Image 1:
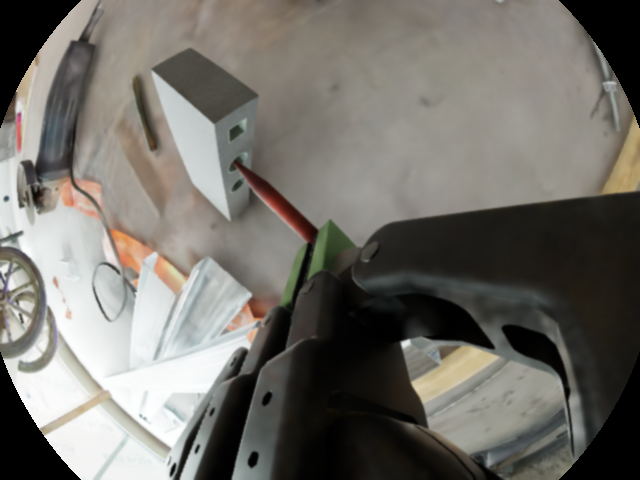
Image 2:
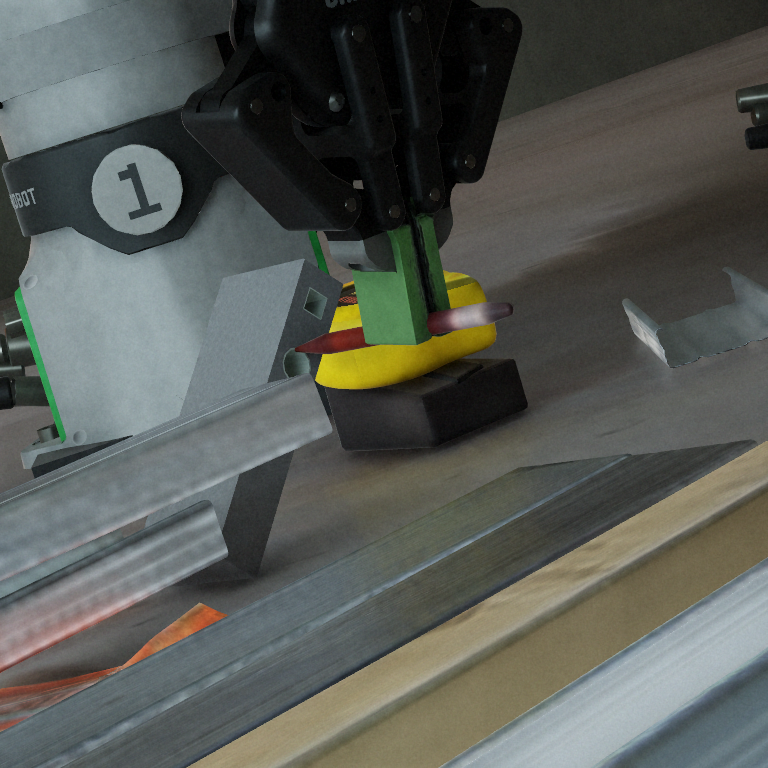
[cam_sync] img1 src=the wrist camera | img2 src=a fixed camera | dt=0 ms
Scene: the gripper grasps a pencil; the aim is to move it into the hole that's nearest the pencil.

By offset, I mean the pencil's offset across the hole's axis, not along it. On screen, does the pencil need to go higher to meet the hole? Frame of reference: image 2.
No
